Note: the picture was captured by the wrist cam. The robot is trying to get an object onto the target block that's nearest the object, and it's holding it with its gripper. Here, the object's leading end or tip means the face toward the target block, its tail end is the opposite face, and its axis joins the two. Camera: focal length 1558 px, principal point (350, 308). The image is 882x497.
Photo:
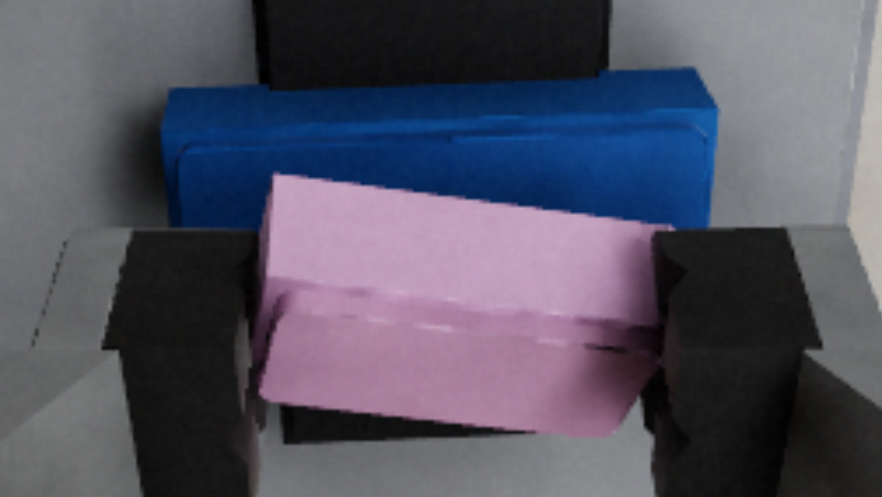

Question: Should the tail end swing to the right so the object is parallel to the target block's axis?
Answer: yes

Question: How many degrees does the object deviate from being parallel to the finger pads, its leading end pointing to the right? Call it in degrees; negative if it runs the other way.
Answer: 0

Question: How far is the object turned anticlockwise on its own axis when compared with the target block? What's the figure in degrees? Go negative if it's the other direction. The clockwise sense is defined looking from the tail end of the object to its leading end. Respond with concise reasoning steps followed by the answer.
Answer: Across its leading end, its midline runs from (259, 234) to (640, 282)
Matched to the target block, that would run from (258, 258) to (650, 259)
So it's rolled about 12° clockwise
Answer: -12

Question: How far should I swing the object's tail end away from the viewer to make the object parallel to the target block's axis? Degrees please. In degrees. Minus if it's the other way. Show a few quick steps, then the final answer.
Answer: If it were straight, the object would be seen about 29° from end-on
It's seen about 54° from end-on
Its tail end leans 54 - 29 = 25° away from the viewer, so its leading end points toward the viewer
Answer: -25

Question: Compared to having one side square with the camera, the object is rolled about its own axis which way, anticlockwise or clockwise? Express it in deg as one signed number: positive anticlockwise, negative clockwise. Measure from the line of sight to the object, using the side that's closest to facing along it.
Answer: -14

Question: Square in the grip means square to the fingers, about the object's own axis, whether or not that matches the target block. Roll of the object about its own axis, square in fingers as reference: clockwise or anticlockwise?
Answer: clockwise

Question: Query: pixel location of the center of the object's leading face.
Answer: (453, 258)

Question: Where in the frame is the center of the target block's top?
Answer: (442, 212)

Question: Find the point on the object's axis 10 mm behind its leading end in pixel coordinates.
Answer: (454, 362)

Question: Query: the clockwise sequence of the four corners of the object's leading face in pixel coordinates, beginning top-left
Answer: (272, 173), (673, 226), (610, 333), (247, 288)

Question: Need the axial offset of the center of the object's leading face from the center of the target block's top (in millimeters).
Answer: 9.2 mm

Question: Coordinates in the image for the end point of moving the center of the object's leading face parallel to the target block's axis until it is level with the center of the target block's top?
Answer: (444, 208)
